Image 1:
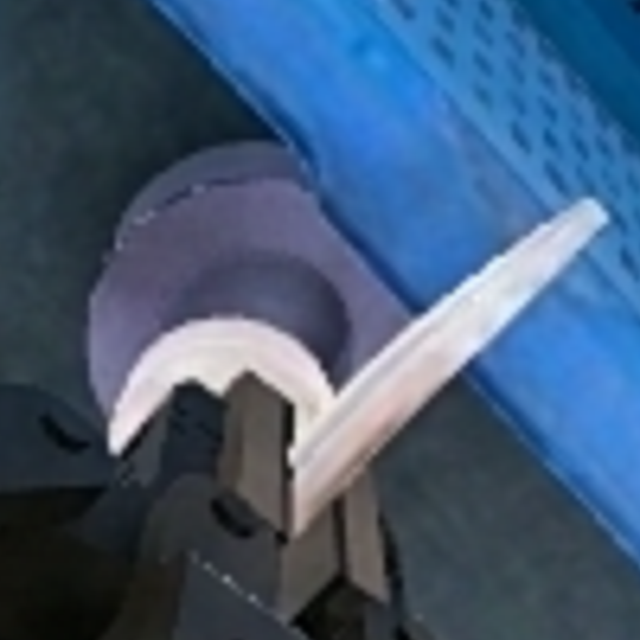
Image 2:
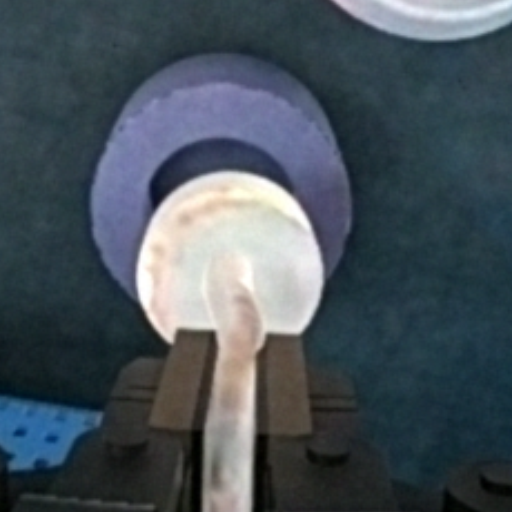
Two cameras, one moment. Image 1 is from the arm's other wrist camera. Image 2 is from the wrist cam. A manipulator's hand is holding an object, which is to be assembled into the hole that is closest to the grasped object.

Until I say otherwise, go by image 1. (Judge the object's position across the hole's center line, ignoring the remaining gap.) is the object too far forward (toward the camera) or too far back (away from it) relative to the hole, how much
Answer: too far back, 1.1 mm
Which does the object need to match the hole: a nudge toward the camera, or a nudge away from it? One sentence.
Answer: It needs a nudge toward the camera.
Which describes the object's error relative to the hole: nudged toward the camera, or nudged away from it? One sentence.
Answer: It's nudged away from the camera.
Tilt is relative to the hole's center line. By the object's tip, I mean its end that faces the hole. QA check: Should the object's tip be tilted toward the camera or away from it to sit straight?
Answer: The tip should be tilted 4.3° away from the camera.
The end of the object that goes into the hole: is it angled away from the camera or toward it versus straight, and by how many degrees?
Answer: Toward the camera, 4.3°
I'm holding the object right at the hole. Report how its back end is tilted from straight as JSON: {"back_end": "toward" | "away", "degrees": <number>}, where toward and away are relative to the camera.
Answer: {"back_end": "away", "degrees": 4.3}
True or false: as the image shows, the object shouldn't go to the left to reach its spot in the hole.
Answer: True
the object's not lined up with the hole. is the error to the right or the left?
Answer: to the left
